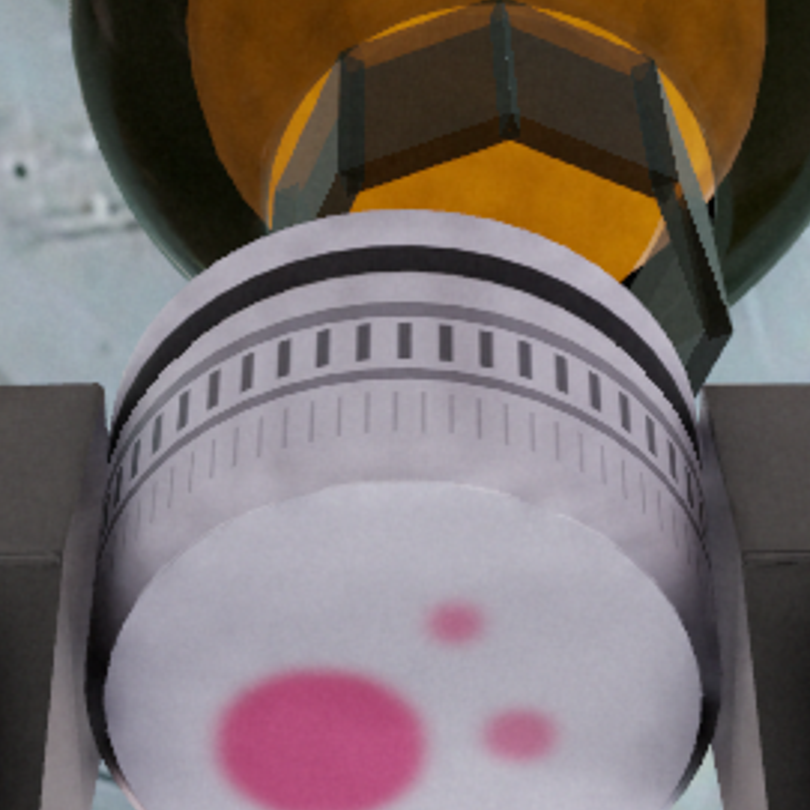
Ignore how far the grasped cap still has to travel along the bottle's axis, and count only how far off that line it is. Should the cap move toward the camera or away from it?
toward
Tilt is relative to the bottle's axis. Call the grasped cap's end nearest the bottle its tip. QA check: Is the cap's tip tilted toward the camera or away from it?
The tip is tilted 6.6° toward the camera.
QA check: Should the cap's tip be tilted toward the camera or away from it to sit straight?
The tip should be tilted 6.6° away from the camera.
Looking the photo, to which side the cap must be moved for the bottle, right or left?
Right
